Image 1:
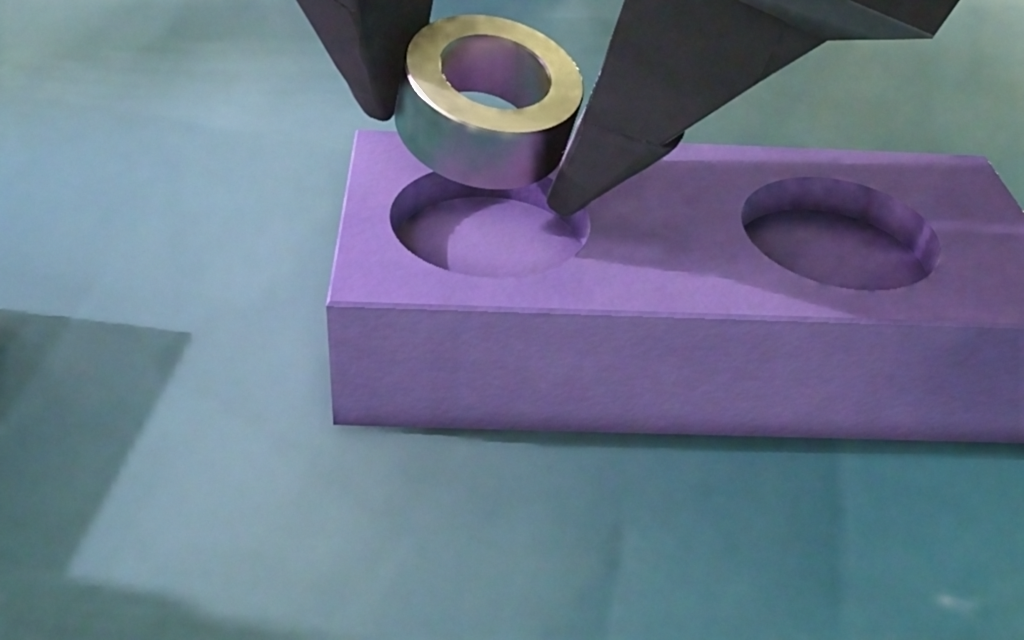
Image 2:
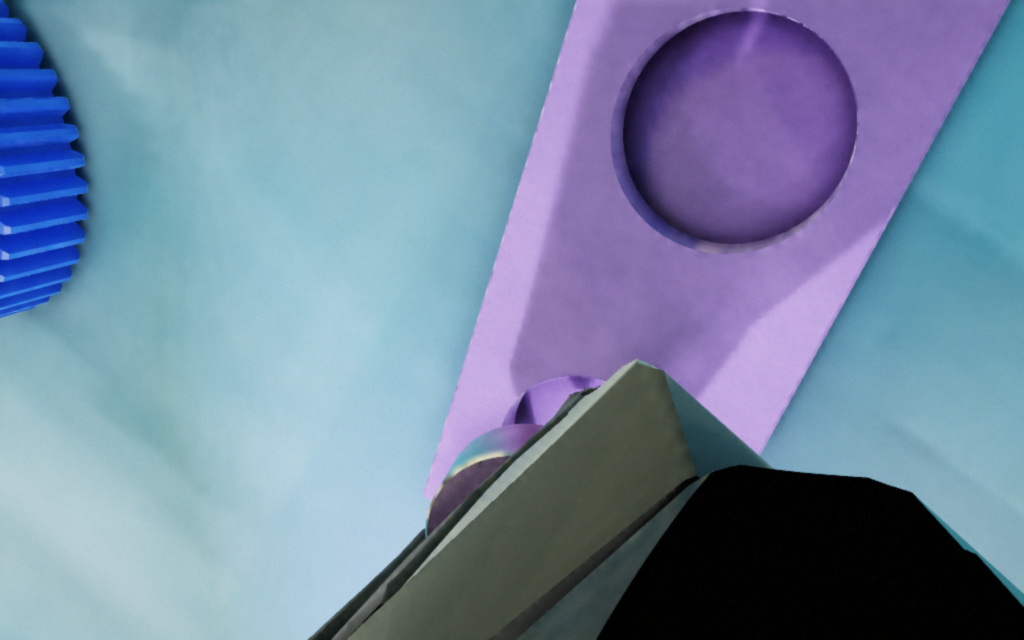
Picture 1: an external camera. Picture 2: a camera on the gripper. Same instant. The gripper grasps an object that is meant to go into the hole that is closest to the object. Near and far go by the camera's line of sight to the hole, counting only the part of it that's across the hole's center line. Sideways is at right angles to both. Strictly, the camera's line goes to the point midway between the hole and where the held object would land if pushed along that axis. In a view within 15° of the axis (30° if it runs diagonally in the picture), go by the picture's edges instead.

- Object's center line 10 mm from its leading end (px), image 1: (495, 73)
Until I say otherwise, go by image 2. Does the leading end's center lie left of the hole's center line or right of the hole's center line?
Left
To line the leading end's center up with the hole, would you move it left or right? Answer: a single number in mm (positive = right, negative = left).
3.4
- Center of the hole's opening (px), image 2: (586, 465)
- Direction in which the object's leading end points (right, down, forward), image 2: [0.17, -0.24, 0.96]
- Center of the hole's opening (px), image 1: (490, 216)
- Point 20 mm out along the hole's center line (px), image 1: (497, 95)
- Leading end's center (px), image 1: (480, 128)
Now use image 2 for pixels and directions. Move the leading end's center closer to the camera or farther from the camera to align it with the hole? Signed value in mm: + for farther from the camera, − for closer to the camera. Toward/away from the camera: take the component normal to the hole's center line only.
-2.6
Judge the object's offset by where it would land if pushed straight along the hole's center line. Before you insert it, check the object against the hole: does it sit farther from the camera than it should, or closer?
Farther
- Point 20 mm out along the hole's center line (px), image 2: (538, 537)
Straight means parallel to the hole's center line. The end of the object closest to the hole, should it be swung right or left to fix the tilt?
It should be swung right.
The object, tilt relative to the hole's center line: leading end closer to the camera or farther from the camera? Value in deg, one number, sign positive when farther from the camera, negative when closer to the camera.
10.8
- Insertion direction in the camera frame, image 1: [-0.06, 0.77, 0.63]
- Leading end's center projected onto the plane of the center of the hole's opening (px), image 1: (477, 202)
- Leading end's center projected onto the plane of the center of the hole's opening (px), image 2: (560, 463)
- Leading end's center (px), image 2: (530, 505)
